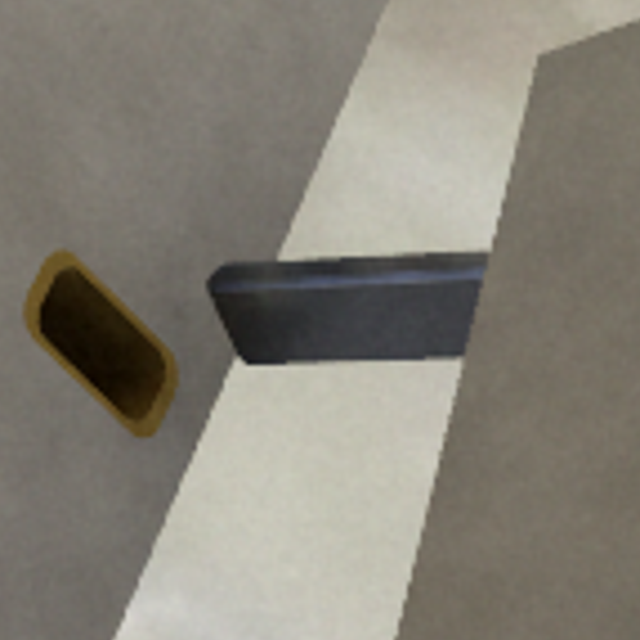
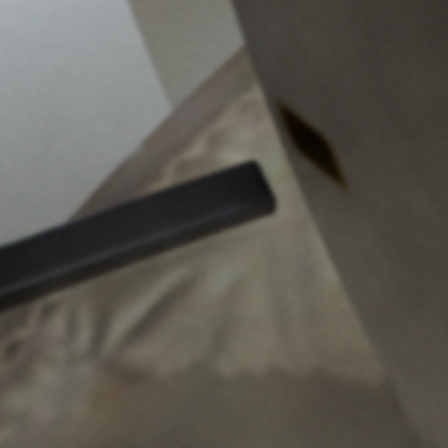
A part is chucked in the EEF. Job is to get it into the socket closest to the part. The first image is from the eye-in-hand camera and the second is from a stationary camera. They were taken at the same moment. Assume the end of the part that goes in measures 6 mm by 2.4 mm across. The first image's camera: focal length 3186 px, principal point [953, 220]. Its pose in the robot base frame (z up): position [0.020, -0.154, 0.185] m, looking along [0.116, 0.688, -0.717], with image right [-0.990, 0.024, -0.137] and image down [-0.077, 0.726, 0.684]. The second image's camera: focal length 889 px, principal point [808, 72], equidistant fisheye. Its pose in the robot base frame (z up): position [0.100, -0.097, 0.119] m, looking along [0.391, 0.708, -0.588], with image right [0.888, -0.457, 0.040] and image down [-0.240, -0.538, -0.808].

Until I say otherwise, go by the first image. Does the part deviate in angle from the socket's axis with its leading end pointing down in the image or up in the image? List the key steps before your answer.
Leading end at [229, 315]
10 mm back along its center line: [371, 308]
If it were straight, that would be at [363, 261]
The difference has a component of 47.1 px down in the image
At about 18.49 px/mm, that's 47.1 / 18.49 = 2.5 mm
Its tail end leans asin(2.5 / 10) = 14° that way, so its leading end points up in the image
So: up
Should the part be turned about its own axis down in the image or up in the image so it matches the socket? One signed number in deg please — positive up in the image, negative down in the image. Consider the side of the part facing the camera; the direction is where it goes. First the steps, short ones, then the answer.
Across its leading end, its midline runs from [207, 270] to [249, 359]
Matched to the socket, that would run from [201, 277] to [255, 351]
So it's rolled about 13° up in the image
So: -13
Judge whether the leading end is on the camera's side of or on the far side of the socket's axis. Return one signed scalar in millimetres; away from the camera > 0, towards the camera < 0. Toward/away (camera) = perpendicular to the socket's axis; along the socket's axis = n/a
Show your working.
The first image: leading end at [229, 315], socket at [103, 344]
The second image: leading end at [268, 184], socket at [310, 144]
Let g be the gap along the axis, d the offset away from the first image's camera, and s the offset downward in the first image
s ≈ 1.1 mm
In the first image it looks 6.9 mm out along the axis: 0.75 g + 0.66 d = 6.9
In the second image it looks 5.6 mm out along the axis: 0.96 g + 0.26 d + 0.09 s = 5.6
Solving: g = 4.2 mm, d = 5.7 mm
So: 5.7
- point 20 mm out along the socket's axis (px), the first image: [378, 232]
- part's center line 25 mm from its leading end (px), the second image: [28, 269]
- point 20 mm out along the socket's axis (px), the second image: [133, 269]
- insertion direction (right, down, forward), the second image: [0.53, -0.48, 0.70]
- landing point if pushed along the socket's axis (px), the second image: [302, 160]
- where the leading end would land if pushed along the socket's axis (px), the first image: [173, 337]
